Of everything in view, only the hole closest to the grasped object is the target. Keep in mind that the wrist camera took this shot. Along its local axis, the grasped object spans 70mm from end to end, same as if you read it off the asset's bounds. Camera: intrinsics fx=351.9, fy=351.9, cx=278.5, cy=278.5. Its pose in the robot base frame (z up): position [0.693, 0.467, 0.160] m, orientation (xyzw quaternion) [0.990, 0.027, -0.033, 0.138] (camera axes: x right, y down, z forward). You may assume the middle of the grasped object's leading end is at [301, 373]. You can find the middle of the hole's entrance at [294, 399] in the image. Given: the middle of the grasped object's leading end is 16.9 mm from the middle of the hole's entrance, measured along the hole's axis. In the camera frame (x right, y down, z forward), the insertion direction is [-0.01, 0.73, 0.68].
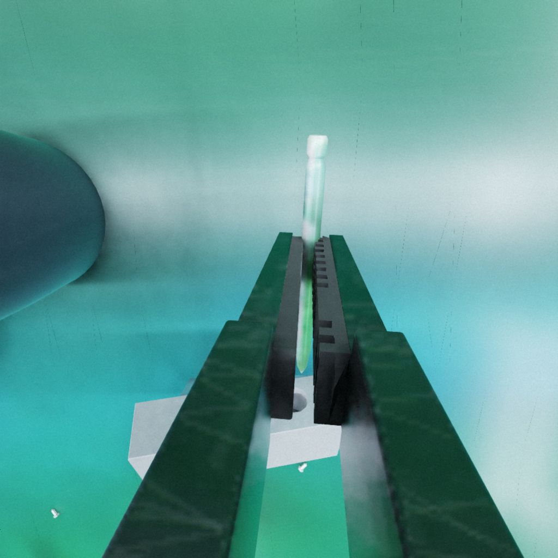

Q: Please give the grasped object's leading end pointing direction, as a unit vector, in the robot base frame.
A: [0.00, -0.99, -0.17]
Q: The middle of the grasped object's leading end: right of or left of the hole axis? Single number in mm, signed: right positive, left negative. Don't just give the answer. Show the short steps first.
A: Leading end at [301, 373], hole at [294, 399]
Gap along the axis ≈ 16.9 mm
Pushed straight in, it lands at [299, 400]
Its miss has a component of 4.7 px right
Scale that way ≈ 2.87 px/mm
Offset = 4.7 / 2.87 = 1.6 mm
=> 1.6
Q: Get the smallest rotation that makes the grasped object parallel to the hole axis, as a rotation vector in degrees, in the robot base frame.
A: [17, 0, 0]
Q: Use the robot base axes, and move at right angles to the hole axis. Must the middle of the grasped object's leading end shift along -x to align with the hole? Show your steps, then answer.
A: Move right ≈ -1.6 mm, along [1.00, -0.01, 0.02]
Move farther from the camera ≈ 0.2 mm, along [0.03, 0.45, -0.89]
x: -1.6 × 1.0 + 0.2 × 0.03 = -1.6 mm
=> Yes
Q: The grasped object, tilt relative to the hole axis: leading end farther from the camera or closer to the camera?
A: Closer
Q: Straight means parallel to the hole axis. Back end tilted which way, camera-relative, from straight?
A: Away from the camera.
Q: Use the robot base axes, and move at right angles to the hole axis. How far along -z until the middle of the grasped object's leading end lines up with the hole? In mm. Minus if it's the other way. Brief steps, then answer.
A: Move right ≈ -1.6 mm, along [1.00, -0.01, 0.02]
Move farther from the camera ≈ 0.2 mm, along [0.03, 0.45, -0.89]
z: -1.6 × 0.02 + 0.2 × -0.89 = -0.2 mm
=> 0.2
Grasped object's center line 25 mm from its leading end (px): [306, 304]
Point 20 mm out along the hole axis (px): [296, 367]
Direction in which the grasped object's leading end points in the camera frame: [-0.03, 0.90, 0.43]
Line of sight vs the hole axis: 28°
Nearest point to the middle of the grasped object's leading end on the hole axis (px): [296, 372]
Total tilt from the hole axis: 17°
